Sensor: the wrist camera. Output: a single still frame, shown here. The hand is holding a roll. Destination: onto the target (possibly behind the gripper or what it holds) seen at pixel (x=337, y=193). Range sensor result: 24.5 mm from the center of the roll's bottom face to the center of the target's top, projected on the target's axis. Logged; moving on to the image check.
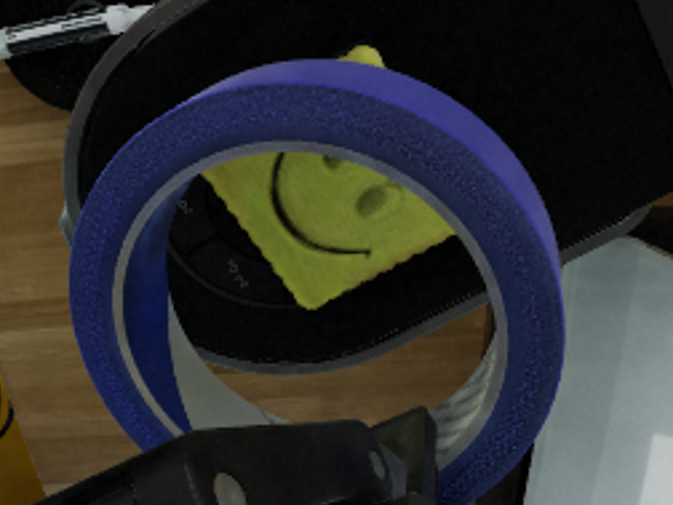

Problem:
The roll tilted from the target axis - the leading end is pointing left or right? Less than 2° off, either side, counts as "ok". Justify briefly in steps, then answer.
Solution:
Leading end at (326, 289)
20 mm back along its center line: (305, 331)
If it were straight, that would be at (327, 338)
The difference has a component of 21.4 px left
At about 4.95 px/mm, that's 21.4 / 4.95 = 4.3 mm
Its tail end leans asin(4.3 / 20) = 12° that way, so its leading end points right
So: Right

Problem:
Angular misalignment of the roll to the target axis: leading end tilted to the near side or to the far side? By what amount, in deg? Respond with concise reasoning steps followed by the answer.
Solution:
Leading end at (326, 289)
20 mm back along its center line: (305, 331)
If it were straight, that would be at (327, 338)
The difference has a component of 6.2 px to the near side
At about 4.15 px/mm, that's 6.2 / 4.15 = 1.5 mm
Its tail end leans asin(1.5 / 20) = 4° that way, so its leading end points to the far side
So: 4° to the far side

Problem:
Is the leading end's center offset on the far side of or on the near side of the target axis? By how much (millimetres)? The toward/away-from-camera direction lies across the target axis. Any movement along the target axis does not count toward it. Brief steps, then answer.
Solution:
Leading end at (326, 289), target at (337, 193)
Gap along the axis ≈ 24.5 mm
Pushed straight on, it lands at (326, 240)
Its miss has a component of 47.0 px to the far side
Scale that way ≈ 3.69 px/mm
Offset = 47.0 / 3.69 = 12.7 mm
So: 12.7 mm to the far side

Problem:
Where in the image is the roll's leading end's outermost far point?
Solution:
(327, 471)

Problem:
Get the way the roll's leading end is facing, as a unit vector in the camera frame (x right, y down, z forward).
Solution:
[0.20, -0.50, 0.84]

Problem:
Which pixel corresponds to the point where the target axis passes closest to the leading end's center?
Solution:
(338, 237)
